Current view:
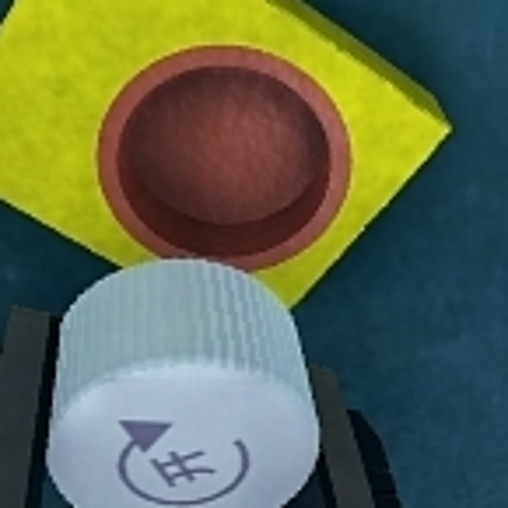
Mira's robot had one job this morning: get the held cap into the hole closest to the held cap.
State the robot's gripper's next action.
Swing the held cap's rear end 8° left, pivoting on its leading end. Shift the held cap 3.5 mm right and 13.2 mm towards the camera. Then slide it straight in.
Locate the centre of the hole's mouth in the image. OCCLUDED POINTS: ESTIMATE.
[223, 167]
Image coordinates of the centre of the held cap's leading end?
[176, 357]
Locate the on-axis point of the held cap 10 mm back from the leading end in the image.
[180, 412]
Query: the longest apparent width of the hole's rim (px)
214
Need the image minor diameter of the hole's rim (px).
191
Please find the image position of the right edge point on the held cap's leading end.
[296, 359]
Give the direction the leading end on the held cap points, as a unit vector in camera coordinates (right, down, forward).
[-0.06, -0.57, 0.82]
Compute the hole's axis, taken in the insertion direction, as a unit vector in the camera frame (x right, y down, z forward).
[0.07, -0.55, 0.83]
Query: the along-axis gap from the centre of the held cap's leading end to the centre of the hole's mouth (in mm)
29.3
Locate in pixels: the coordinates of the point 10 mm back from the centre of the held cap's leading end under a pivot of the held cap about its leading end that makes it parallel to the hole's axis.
[169, 410]
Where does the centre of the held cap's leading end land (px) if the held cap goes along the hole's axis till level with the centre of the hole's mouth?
[192, 238]
